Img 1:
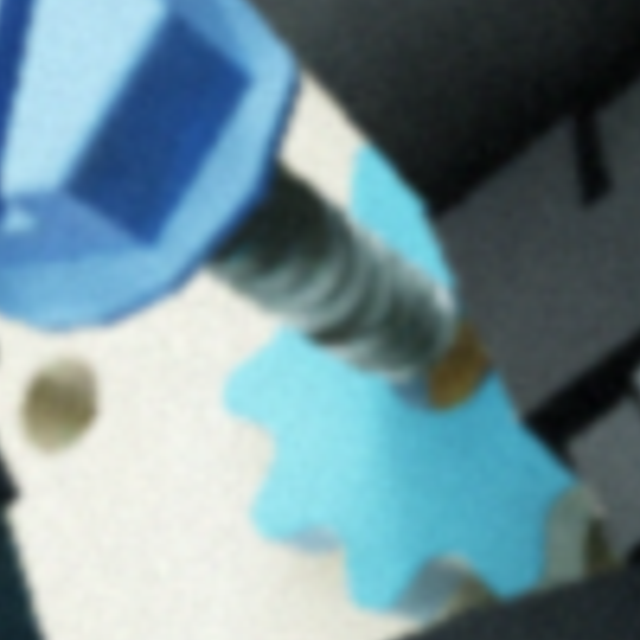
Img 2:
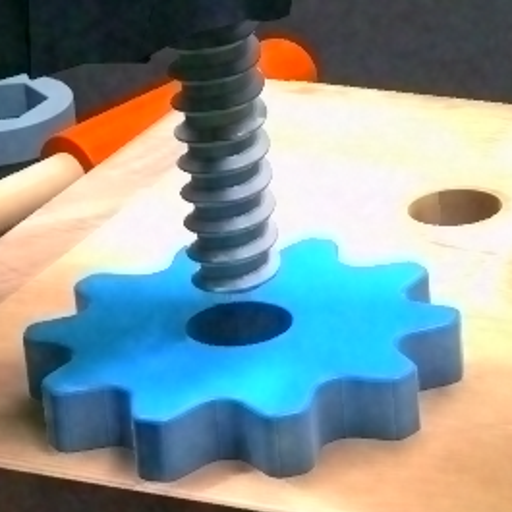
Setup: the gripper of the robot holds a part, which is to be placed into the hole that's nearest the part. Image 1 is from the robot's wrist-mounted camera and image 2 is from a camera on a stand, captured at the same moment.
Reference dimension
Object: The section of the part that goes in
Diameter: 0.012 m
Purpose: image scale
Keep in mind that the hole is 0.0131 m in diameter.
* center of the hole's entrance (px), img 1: (442, 347)
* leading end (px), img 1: (411, 329)
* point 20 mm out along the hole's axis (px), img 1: (329, 283)
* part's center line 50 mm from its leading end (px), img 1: (93, 102)
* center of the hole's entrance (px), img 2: (238, 323)
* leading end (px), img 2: (235, 280)
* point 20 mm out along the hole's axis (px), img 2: (224, 172)
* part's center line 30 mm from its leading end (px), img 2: (213, 56)
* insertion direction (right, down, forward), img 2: [0.09, 0.88, 0.47]
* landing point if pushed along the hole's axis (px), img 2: (239, 323)
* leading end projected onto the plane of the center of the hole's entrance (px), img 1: (441, 346)

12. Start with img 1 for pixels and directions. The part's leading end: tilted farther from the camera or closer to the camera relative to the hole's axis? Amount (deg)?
farther, 2 deg

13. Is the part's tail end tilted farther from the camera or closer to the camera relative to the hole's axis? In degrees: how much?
closer, 2 deg

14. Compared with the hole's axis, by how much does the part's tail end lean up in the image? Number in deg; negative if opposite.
3

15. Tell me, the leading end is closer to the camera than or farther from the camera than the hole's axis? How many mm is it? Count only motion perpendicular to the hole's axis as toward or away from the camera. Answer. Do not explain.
farther, 0.1 mm

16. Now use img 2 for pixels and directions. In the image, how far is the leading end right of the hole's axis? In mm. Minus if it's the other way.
0.1
